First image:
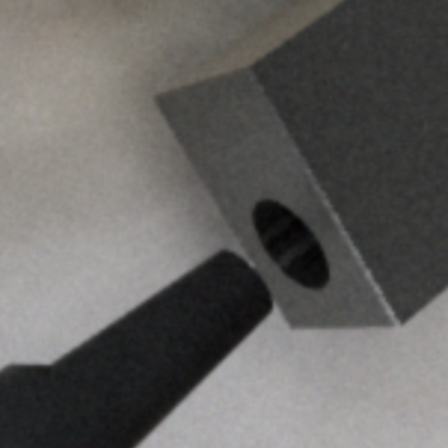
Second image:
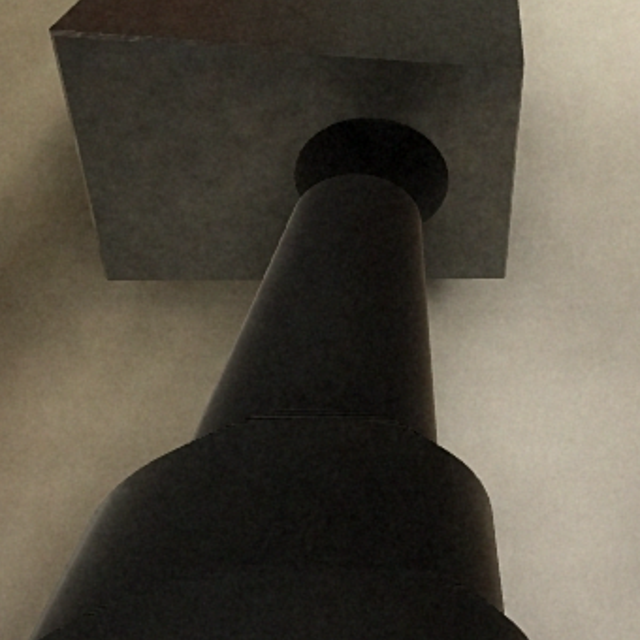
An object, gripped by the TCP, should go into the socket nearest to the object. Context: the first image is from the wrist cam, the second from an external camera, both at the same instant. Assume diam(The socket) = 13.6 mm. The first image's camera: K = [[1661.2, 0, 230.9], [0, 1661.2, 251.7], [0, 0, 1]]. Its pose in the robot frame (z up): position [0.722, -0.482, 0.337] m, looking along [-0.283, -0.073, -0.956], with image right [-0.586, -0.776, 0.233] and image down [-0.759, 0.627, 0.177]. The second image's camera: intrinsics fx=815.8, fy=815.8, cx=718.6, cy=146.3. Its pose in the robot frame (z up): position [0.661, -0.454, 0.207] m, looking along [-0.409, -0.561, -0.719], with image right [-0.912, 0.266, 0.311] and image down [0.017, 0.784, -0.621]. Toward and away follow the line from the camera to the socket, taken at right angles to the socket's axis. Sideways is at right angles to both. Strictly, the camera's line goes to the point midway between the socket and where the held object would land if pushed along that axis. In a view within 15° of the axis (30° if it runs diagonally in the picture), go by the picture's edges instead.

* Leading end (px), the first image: (244, 282)
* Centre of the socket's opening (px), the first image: (290, 244)
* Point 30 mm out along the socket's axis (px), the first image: (110, 383)
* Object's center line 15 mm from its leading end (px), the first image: (154, 355)
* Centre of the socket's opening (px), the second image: (373, 179)
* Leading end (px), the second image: (358, 222)
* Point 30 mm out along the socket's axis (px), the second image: (323, 440)
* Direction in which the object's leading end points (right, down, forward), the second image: [-0.26, -0.53, 0.81]
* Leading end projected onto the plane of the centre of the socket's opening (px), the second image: (370, 163)
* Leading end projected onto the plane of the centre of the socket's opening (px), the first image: (296, 242)
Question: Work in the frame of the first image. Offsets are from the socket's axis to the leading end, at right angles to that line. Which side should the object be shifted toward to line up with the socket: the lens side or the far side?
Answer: the far side
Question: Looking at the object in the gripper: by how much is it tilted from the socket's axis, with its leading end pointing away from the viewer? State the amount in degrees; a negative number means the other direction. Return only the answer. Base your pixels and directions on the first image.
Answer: 0
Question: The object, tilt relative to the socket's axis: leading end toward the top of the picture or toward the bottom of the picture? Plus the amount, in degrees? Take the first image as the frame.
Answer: 1° up
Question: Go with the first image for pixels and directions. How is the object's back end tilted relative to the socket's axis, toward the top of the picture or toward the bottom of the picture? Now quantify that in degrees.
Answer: 1° down
